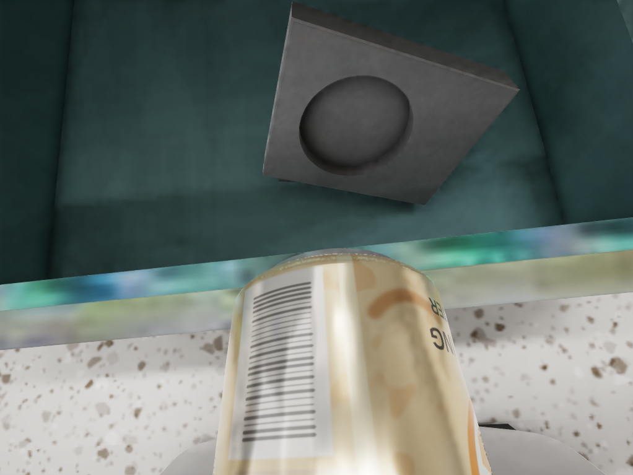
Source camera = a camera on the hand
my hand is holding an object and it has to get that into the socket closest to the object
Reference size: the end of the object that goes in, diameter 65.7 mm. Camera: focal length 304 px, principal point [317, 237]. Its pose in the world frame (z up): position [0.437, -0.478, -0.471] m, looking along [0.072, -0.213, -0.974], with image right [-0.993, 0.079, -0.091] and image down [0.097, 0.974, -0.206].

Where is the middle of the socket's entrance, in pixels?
[355, 133]
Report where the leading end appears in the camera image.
[333, 285]
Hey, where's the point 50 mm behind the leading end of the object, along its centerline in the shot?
[347, 462]
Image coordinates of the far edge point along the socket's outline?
[359, 175]
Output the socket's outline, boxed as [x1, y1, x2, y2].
[299, 75, 413, 175]
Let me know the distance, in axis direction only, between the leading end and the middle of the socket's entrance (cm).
11.4 cm
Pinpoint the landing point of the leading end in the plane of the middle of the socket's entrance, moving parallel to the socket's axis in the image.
[320, 106]
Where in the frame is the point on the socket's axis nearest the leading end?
[386, 304]
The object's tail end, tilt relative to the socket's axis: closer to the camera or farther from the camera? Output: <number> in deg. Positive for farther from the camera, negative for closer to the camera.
1
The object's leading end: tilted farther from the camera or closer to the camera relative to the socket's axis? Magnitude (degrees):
Closer, 1°
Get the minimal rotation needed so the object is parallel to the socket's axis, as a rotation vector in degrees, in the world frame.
[1, 0, 0]
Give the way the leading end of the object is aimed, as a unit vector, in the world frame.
[0.00, -0.92, -0.39]
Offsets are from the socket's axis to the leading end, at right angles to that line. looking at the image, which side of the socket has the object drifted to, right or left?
left
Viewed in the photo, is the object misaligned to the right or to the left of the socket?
Left
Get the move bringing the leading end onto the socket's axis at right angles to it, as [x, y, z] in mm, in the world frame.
[-20.0, 8.4, -18.6]
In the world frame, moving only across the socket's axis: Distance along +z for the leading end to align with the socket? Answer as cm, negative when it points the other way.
-1.9
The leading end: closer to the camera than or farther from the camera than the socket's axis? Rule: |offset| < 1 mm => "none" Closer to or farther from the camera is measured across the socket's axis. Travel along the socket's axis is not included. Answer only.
Closer
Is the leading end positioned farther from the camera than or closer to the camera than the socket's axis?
Closer
